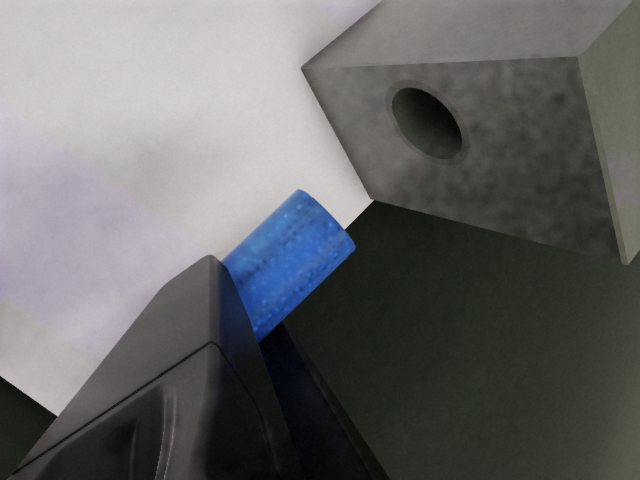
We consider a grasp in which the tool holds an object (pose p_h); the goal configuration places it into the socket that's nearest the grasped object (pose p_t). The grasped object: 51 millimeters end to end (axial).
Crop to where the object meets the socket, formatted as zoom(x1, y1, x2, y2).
zoom(210, 50, 580, 420)
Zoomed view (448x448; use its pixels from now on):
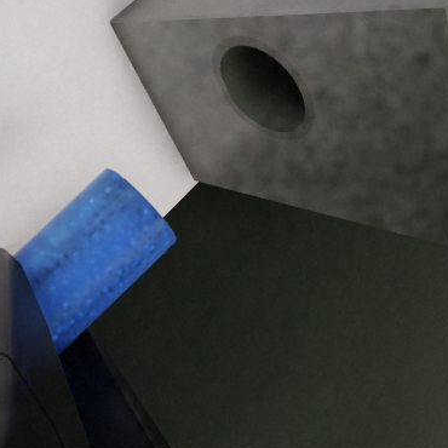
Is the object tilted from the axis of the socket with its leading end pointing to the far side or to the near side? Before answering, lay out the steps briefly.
If it were straight, the object would be seen about 70° from end-on
It's seen about 83° from end-on
Its back end leans 83 - 70 = 13° to the far side, so its leading end points to the near side
Answer: Near side
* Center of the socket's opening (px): [261, 90]
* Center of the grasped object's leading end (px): [144, 201]
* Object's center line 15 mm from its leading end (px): [68, 273]
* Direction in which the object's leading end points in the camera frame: [0.72, -0.69, 0.09]
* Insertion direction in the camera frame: [0.68, -0.67, 0.30]
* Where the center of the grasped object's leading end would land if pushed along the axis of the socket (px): [260, 89]
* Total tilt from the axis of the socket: 13°
